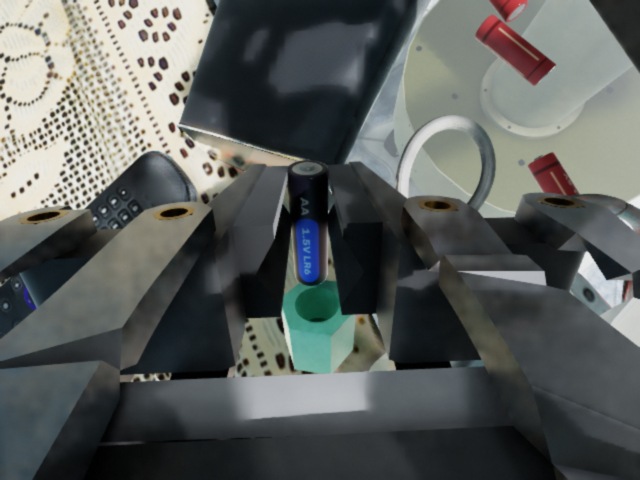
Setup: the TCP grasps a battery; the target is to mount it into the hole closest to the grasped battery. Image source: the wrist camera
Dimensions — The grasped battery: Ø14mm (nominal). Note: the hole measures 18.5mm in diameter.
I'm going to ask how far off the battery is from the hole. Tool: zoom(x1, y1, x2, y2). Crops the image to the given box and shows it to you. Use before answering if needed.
zoom(210, 140, 410, 340)
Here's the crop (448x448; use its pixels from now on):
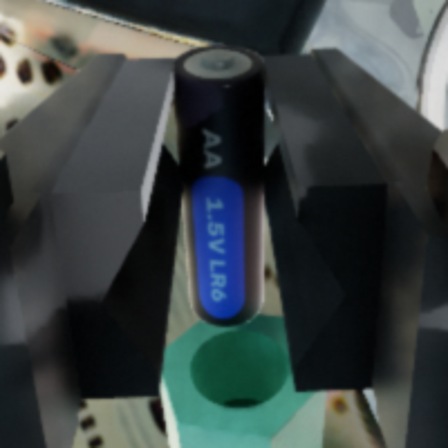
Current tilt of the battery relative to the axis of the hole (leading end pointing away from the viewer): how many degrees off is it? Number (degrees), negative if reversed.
-1
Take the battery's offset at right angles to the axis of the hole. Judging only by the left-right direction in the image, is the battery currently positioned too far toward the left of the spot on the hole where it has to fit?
Yes
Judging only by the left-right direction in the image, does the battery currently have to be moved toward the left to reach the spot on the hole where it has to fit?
No
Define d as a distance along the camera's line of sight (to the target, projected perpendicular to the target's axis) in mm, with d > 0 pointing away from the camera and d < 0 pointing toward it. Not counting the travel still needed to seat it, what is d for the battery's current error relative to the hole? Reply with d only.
9.3
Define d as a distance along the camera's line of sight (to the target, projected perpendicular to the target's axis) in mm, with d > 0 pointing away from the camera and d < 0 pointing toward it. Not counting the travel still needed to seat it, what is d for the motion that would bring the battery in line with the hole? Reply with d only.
-9.3
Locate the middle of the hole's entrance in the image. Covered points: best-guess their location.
(239, 366)
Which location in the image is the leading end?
(226, 302)
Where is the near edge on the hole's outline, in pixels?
(241, 408)
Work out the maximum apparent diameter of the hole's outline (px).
99 px
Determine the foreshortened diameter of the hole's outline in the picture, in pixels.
78 px
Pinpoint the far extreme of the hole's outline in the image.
(237, 330)
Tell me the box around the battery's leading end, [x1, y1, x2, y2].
[190, 277, 263, 329]
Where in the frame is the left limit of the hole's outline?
(189, 369)
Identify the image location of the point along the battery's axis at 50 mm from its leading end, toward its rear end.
(217, 55)
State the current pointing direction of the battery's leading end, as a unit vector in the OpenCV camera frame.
[0.01, 0.79, 0.61]
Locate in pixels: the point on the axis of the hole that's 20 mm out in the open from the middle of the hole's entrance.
(235, 290)
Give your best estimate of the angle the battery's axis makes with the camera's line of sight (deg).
46°
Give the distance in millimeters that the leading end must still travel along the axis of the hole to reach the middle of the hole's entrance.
7.9 mm
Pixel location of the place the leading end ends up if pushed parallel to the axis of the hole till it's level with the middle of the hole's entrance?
(228, 330)
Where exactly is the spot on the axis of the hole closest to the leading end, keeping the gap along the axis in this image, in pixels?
(238, 338)
